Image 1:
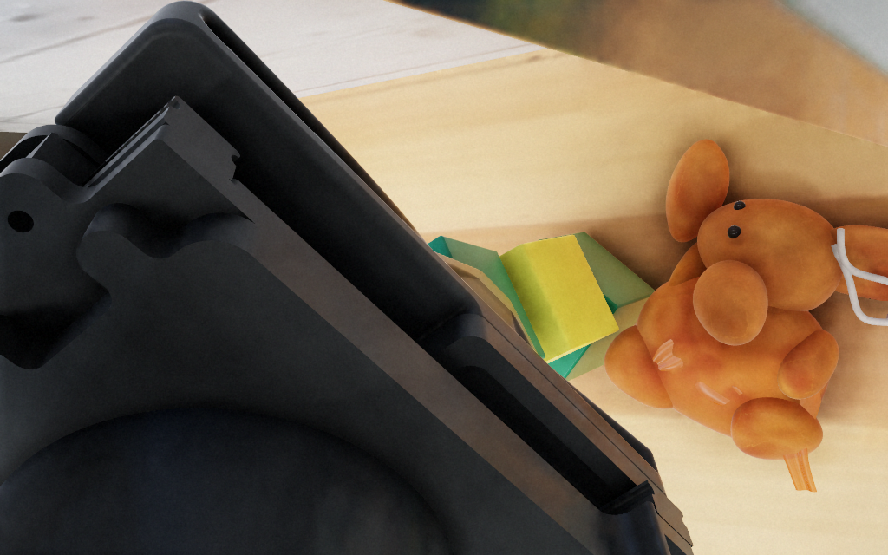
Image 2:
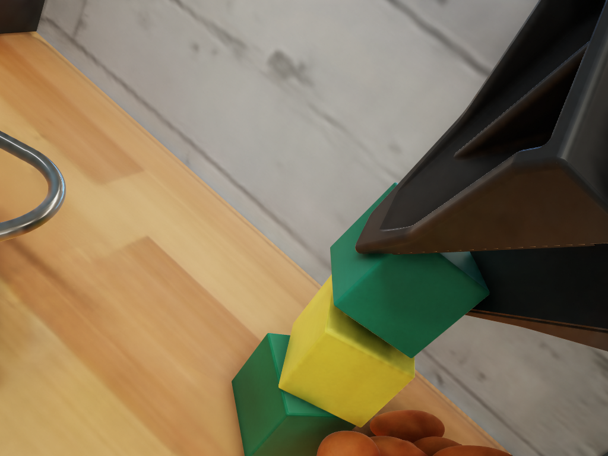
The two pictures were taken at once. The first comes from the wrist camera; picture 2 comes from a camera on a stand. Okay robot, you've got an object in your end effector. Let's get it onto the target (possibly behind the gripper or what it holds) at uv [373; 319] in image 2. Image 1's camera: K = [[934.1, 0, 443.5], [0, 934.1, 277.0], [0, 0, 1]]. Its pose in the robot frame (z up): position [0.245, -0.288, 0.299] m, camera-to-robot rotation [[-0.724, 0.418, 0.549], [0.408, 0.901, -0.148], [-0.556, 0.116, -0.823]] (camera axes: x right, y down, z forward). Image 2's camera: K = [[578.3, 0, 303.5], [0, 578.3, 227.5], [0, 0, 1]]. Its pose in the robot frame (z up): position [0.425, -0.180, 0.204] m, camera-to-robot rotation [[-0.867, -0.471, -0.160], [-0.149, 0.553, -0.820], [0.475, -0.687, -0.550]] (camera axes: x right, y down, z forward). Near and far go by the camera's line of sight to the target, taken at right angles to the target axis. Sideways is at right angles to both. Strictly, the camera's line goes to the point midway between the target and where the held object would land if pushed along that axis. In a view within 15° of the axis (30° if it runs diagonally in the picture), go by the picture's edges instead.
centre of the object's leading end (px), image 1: (474, 330)
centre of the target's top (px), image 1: (500, 319)
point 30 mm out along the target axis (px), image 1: (431, 340)
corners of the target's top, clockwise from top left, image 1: (434, 292), (521, 242), (572, 349), (479, 393)
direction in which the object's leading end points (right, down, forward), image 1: [0.48, 0.10, 0.87]
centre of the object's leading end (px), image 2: (368, 301)
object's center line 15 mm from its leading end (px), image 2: (404, 267)
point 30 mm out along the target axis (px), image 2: (434, 251)
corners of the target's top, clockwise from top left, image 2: (335, 266), (415, 309), (416, 378), (324, 331)
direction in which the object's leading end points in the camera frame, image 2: [-0.64, 0.67, 0.38]
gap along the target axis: 4.9 mm
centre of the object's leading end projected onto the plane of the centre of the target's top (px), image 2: (359, 311)
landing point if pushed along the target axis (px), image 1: (484, 327)
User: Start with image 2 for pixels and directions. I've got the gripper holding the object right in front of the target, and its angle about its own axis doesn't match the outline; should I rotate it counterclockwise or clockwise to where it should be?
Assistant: Rotate it 4° clockwise.
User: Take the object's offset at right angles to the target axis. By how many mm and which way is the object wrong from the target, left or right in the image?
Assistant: 4.8 mm left
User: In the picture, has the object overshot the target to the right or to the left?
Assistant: It has overshot to the left.
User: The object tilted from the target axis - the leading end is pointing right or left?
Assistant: left
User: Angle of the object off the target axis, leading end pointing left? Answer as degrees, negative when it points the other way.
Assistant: 6
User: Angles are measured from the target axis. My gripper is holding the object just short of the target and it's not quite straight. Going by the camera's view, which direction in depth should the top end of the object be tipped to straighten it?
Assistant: Toward the camera
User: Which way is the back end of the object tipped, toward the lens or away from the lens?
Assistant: Away from the lens
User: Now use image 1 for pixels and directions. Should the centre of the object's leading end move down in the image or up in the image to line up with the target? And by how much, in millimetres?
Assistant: 0.6 mm up
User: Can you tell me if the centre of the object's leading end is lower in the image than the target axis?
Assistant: yes
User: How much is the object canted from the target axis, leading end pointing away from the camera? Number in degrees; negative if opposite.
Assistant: 9
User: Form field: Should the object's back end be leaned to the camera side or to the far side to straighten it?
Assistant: The back end should be leaned 9° to the far side.
